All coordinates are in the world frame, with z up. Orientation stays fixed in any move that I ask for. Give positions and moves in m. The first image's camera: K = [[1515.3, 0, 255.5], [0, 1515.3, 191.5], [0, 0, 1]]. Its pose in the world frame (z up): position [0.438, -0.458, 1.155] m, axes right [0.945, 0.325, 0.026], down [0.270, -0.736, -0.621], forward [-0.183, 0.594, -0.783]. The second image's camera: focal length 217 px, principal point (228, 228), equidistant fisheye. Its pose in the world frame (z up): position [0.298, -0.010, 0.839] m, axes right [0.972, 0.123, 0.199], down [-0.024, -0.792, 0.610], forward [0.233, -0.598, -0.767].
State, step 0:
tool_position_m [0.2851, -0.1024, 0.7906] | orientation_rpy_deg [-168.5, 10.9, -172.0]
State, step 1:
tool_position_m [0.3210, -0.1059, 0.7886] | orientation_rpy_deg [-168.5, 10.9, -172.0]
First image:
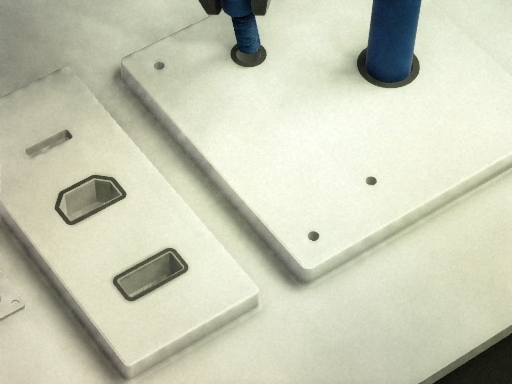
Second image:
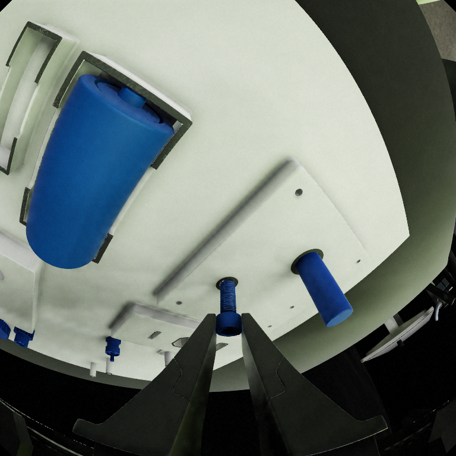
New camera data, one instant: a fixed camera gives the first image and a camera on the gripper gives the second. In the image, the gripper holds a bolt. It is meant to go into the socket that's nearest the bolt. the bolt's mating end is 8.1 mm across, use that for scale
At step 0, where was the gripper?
[0.2851, -0.1024, 0.7906]
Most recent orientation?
[-168.5, 10.9, -172.0]
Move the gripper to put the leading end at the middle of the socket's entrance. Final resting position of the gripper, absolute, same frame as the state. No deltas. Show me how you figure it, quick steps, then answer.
Now at [0.3210, -0.1059, 0.7886]
Move by [0.0002, -0.0018, -0.0018]
x: 0.3210 + 0.0002 = 0.3212
y: -0.1059 - 0.0018 = -0.1077
z: 0.7886 - 0.0018 = 0.7868
So: [0.3212, -0.1077, 0.7868]
